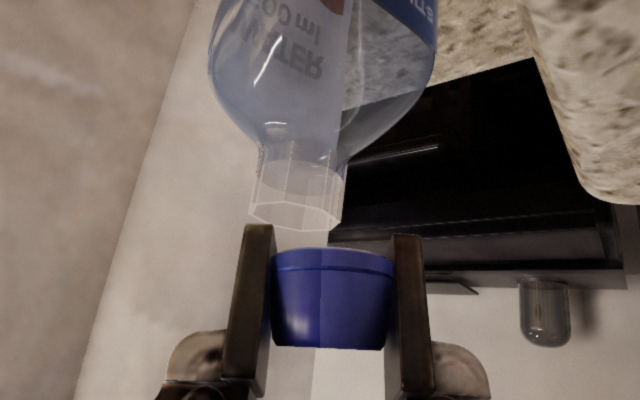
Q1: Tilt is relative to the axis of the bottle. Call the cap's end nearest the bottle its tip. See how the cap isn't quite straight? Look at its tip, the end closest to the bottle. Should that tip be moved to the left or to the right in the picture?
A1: Right
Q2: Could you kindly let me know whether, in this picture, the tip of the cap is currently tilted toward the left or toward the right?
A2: The tip is tilted toward the left.
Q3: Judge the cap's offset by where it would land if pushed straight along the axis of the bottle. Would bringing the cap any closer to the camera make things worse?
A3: Yes
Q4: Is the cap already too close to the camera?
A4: Yes
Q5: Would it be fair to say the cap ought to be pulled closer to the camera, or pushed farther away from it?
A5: pushed
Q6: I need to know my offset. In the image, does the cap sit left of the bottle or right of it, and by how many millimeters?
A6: Right of it, 11.5 mm
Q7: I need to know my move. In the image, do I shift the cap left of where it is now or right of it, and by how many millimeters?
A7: Left of it, 11.5 mm
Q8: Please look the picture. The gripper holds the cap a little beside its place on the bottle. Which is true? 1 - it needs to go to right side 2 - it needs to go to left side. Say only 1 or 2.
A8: 2
